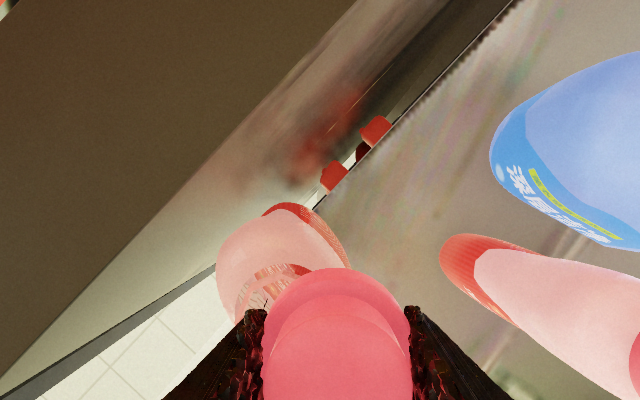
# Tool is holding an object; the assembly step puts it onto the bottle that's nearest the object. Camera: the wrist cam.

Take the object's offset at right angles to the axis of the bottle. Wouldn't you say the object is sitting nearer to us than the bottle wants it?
Yes

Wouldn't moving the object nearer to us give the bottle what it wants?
No

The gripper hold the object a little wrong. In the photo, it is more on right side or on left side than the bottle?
Right side
